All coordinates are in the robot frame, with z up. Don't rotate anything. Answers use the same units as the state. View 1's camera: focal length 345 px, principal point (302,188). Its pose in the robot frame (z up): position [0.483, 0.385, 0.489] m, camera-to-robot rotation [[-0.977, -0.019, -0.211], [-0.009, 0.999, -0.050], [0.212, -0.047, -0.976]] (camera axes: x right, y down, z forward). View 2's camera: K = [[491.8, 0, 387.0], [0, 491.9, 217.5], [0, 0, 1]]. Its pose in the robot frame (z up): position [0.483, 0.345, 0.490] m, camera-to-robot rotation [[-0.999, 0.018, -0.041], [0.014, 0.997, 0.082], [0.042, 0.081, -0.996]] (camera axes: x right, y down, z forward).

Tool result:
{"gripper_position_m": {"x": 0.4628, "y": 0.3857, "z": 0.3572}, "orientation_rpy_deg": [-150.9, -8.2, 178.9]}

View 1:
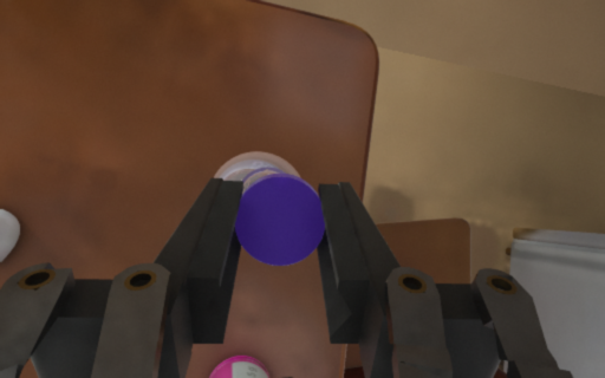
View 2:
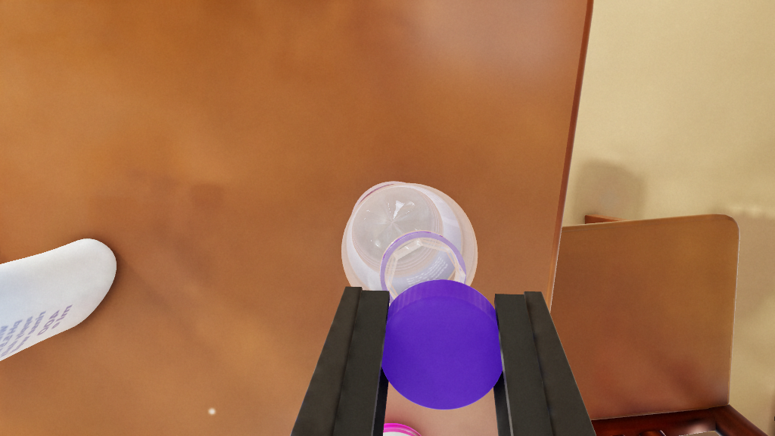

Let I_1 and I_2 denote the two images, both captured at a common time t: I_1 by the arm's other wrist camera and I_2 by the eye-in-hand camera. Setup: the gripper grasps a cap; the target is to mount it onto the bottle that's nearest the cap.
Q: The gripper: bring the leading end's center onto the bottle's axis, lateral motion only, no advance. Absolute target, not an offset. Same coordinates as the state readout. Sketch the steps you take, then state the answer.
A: Now at {"x": 0.4628, "y": 0.3857, "z": 0.3572}
Move by {"x": -0.0001, "y": -0.0078, "z": 0.0000}
x: 0.4628 - 0.0001 = 0.4627
y: 0.3857 - 0.0078 = 0.3779
z: 0.3572 + 0.0000 = 0.3572
So: {"x": 0.4627, "y": 0.3779, "z": 0.3572}
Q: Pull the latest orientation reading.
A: [-150.9, -8.2, 178.9]
